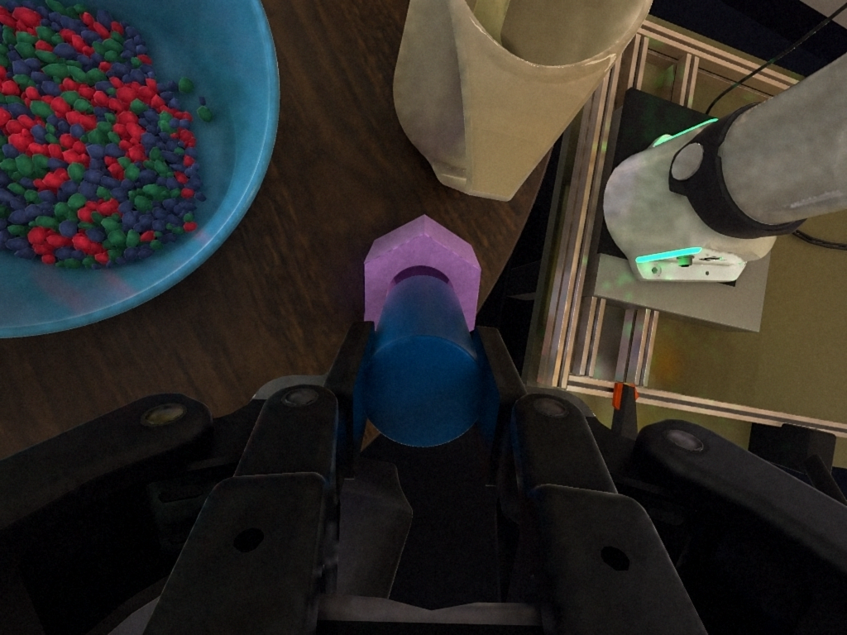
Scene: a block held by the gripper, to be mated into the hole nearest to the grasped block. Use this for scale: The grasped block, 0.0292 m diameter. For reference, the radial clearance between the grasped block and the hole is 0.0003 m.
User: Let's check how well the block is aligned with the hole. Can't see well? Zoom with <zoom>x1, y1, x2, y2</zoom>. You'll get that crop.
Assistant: <zoom>290, 180, 580, 470</zoom>
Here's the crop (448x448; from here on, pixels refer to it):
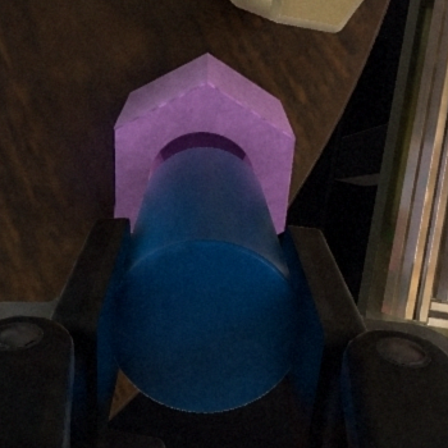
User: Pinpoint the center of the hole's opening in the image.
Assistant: x=202, y=183
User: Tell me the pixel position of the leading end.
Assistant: x=204, y=205
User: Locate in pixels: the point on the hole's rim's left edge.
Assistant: x=148, y=181
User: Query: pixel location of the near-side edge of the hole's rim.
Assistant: x=203, y=131
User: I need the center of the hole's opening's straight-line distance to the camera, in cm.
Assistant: 16.9 cm
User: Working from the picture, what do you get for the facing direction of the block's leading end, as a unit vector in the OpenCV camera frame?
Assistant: [-0.01, -0.33, 0.94]
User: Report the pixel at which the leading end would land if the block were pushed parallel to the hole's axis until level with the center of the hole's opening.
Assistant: x=204, y=170
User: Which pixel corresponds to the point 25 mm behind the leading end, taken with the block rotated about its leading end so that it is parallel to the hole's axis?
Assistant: x=203, y=256
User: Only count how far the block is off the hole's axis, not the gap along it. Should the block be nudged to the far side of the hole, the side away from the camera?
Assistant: Yes
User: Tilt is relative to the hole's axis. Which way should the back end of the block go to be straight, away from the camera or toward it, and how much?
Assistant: Away from the camera, 6 degrees.
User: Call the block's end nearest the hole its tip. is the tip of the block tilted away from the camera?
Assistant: yes
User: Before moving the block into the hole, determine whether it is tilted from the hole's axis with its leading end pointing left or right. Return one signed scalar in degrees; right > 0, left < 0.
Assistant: 0
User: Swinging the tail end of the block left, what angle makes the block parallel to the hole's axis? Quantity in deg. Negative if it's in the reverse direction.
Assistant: 0
